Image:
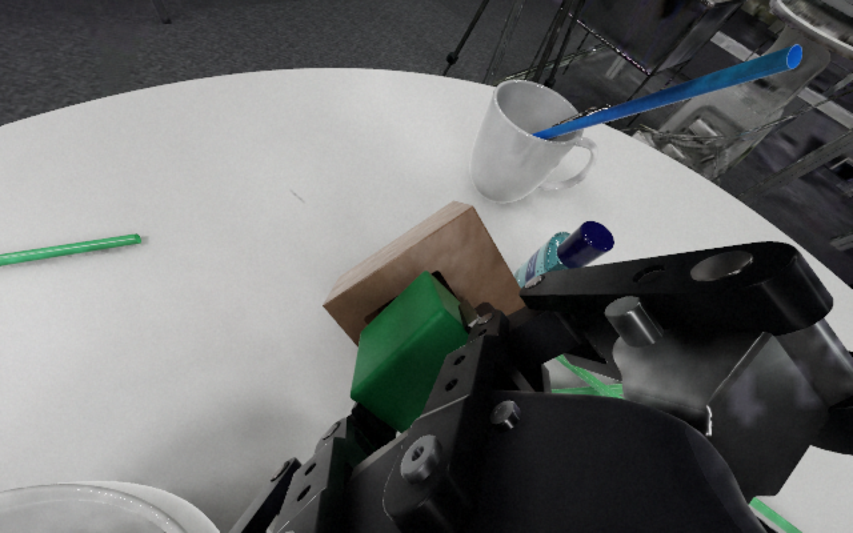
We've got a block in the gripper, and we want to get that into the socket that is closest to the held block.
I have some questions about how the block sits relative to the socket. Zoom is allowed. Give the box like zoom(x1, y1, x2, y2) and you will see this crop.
zoom(330, 210, 530, 410)
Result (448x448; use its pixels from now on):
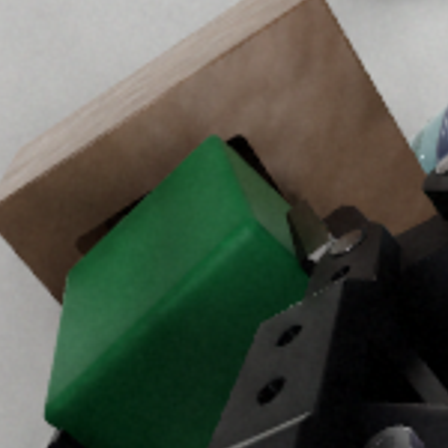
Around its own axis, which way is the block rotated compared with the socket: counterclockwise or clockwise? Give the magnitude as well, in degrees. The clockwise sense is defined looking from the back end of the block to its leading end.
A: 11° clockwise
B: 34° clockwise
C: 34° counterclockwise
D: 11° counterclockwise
D
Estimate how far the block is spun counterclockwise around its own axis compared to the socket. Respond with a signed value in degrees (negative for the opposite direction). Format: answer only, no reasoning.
+11
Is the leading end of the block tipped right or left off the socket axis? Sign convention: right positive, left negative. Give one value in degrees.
-1
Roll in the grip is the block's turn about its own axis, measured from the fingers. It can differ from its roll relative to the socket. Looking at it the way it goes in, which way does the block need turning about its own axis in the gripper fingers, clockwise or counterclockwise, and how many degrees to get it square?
7° clockwise
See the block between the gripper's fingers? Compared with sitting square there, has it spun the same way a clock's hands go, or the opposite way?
It has spun the opposite way to a clock's hands, by 7°.
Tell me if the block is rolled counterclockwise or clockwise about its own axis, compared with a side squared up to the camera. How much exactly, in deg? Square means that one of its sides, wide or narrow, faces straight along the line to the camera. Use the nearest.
counterclockwise, 31°
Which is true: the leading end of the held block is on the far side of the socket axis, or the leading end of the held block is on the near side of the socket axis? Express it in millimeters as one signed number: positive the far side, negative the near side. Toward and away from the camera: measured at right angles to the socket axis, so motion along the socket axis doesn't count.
-3
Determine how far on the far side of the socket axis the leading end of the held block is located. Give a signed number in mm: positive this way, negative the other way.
-3
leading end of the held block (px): [210, 265]
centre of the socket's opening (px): [210, 261]
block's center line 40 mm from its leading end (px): [236, 369]
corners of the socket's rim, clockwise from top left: [71, 242], [241, 131], [340, 280], [183, 378]
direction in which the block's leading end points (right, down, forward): [-0.13, -0.28, 0.95]
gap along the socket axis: 7 mm
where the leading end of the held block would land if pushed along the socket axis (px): [207, 251]
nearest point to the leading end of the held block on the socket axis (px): [213, 276]
